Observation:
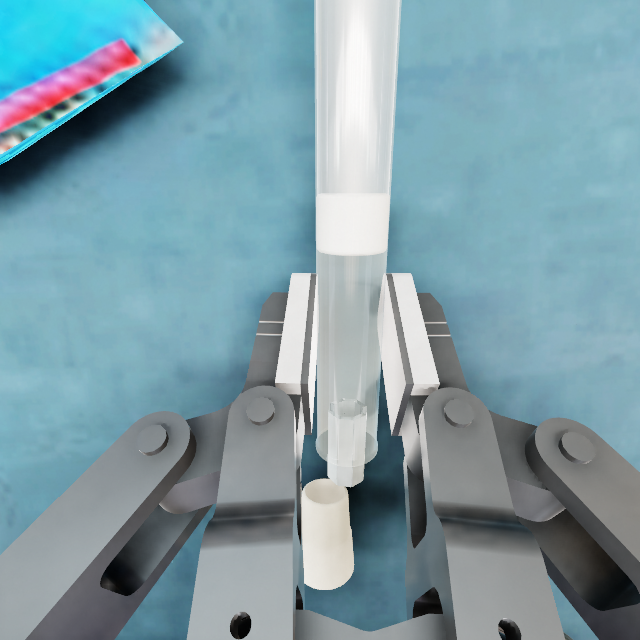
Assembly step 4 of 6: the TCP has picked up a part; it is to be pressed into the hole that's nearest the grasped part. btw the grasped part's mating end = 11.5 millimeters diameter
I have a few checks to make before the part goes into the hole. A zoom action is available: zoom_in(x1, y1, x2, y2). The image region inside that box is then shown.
zoom_in(210, 350, 400, 540)
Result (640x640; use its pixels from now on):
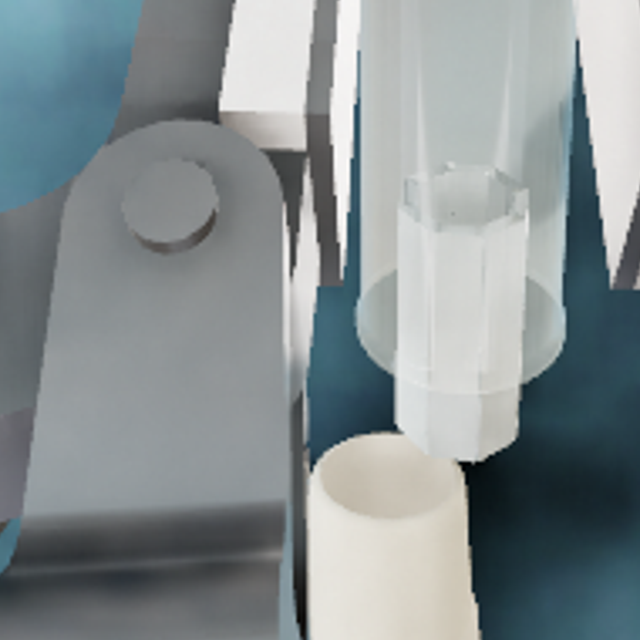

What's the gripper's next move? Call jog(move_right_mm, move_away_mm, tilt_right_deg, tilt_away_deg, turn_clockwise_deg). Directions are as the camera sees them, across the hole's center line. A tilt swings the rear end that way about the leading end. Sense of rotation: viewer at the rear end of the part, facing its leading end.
jog(-6.7, -3.9, 0, 10, 0)

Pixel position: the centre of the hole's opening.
(387, 474)

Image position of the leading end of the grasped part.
(458, 415)

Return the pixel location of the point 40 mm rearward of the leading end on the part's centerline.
(467, 42)

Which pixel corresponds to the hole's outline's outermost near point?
(384, 519)

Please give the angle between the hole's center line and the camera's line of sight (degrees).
56°

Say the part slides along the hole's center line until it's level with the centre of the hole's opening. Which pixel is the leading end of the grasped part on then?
(457, 452)
